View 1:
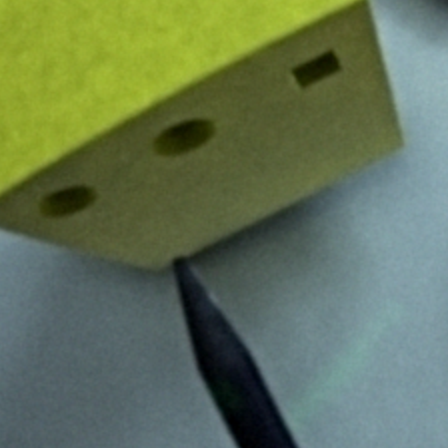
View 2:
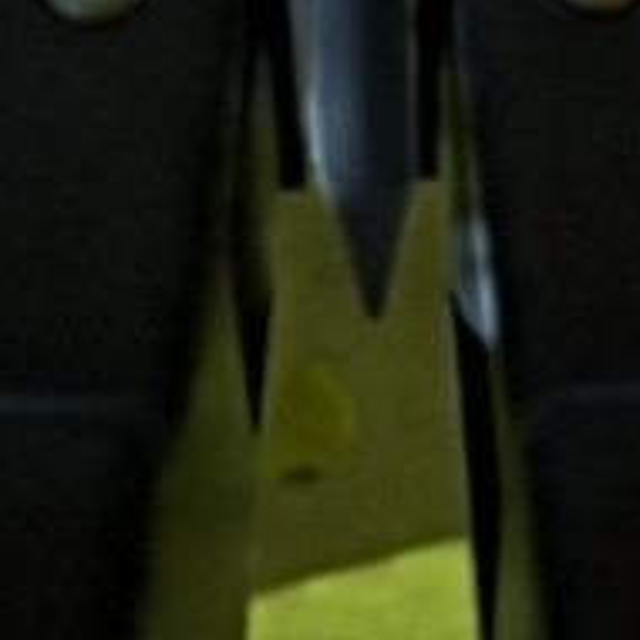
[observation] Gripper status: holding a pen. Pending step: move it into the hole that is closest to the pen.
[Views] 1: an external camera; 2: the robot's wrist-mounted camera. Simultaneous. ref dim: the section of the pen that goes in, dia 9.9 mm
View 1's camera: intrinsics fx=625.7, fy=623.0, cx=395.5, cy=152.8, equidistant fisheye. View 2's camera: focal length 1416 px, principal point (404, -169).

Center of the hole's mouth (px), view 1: (184, 138)
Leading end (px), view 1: (177, 257)
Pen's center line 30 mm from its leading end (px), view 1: (251, 415)
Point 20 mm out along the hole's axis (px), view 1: (223, 239)
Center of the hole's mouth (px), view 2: (292, 420)
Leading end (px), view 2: (374, 309)
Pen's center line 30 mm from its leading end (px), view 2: (368, 57)
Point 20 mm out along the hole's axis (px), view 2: (280, 325)
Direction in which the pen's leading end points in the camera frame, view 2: [0.01, 0.87, 0.49]
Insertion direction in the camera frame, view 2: [0.00, 0.73, 0.68]
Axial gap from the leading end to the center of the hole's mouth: 0.0193 m
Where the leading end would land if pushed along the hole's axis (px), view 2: (377, 401)
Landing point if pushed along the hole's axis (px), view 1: (141, 160)
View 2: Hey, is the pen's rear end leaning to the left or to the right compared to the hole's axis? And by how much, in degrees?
Right, 0.9°
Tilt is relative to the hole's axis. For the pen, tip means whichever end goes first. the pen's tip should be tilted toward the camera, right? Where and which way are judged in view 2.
no
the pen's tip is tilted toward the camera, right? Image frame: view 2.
yes
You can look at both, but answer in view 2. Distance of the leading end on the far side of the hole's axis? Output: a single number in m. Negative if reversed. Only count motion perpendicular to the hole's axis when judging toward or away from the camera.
0.0011
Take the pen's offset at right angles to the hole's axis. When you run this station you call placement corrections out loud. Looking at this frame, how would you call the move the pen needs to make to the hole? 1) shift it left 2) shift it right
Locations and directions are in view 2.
1
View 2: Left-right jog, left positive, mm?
8.9 mm
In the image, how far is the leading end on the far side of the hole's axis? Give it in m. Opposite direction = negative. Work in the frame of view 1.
0.0026
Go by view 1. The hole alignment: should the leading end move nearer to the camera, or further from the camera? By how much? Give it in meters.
Nearer, 0.0026 m
